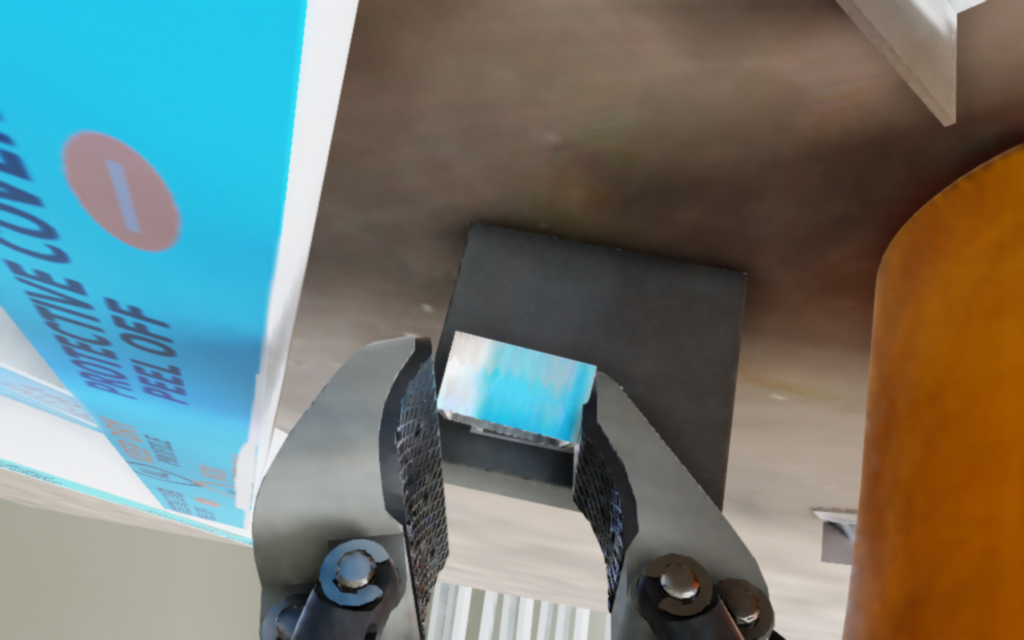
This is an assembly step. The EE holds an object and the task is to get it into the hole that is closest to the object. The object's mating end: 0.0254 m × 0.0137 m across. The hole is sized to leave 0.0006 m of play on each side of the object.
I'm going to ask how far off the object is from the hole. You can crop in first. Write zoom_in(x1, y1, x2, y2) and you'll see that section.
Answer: zoom_in(270, 220, 630, 580)
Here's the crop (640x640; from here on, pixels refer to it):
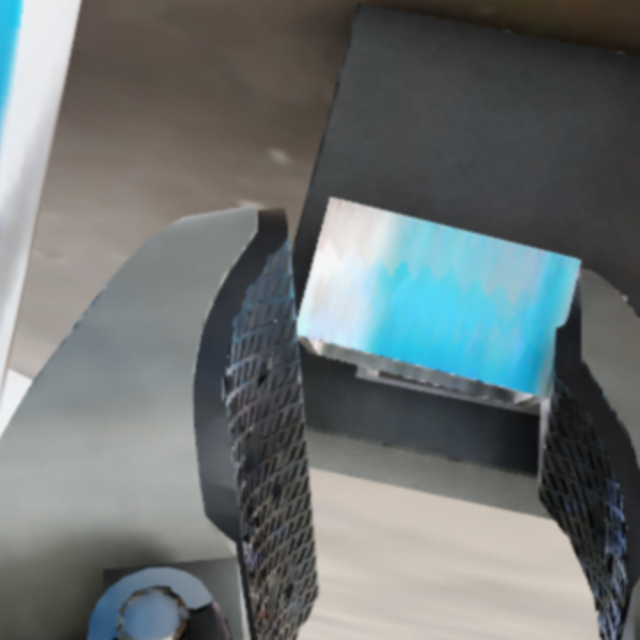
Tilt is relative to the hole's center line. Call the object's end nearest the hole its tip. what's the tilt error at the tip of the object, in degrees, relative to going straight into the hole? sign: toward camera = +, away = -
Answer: -12°
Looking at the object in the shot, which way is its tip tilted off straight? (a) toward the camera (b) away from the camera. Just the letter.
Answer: b
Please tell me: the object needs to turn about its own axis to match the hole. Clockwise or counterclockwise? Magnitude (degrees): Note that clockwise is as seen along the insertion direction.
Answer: counterclockwise, 2 degrees
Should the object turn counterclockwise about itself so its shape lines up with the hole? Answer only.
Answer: yes
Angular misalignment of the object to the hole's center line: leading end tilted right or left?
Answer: left
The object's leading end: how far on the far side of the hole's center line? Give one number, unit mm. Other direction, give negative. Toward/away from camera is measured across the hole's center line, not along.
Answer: 0.2
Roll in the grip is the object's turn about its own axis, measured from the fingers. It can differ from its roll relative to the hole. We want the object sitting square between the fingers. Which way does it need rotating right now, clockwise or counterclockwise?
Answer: It needs rotating counterclockwise, by 16°.
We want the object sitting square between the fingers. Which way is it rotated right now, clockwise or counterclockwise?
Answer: Right now it's rotated clockwise, by 16°.
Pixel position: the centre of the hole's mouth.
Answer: [493, 336]
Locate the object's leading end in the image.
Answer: [431, 321]
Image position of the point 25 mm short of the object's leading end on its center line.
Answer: [435, 297]
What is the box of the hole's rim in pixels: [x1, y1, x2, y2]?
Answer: [366, 254, 617, 422]
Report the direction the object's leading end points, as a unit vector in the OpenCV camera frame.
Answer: [-0.01, 0.19, 0.98]
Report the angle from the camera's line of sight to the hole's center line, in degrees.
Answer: 17 degrees
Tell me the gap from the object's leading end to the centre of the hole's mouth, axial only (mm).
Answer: 2.7 mm
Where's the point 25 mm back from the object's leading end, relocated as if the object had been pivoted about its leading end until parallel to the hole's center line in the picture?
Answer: [432, 243]
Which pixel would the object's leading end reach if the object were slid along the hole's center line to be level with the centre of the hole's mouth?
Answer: [431, 328]
